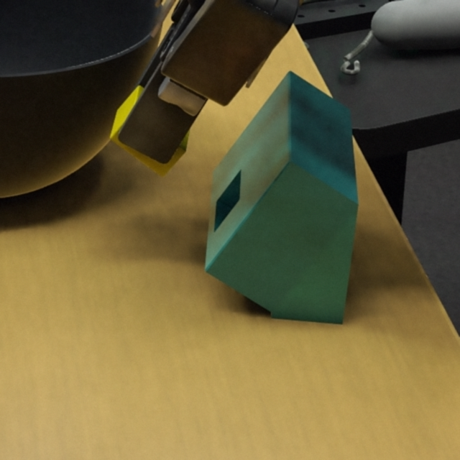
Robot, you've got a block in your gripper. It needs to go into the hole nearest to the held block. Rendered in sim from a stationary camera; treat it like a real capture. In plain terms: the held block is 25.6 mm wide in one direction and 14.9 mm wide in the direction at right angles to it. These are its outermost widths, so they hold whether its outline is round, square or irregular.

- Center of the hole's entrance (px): [227, 200]
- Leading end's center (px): [177, 150]
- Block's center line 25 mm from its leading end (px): [126, 112]
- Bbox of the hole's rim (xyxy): [213, 168, 241, 233]
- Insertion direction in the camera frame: [0.83, 0.51, 0.24]
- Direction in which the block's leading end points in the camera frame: [0.78, 0.57, 0.26]
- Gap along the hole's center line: 26.7 mm
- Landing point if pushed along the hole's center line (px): [233, 185]
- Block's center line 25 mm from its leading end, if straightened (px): [123, 116]
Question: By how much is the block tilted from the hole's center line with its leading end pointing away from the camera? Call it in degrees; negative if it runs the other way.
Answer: 1.7
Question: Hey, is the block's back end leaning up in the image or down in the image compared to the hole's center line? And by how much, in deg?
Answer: Up, 4.1°
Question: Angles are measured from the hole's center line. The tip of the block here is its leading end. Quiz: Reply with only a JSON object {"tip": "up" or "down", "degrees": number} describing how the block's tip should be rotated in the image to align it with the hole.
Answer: {"tip": "up", "degrees": 4.1}
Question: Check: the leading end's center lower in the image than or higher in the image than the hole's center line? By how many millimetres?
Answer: Higher, 6.2 mm
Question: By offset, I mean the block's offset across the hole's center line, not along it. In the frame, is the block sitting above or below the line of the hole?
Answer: Above
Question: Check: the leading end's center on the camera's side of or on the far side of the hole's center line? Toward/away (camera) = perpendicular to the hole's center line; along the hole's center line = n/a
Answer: Far side
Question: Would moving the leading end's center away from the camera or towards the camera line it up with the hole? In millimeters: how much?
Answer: Towards, 4.7 mm
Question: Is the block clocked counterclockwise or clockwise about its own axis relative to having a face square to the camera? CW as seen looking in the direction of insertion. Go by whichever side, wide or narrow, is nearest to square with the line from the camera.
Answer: Clockwise
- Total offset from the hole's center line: 7.8 mm
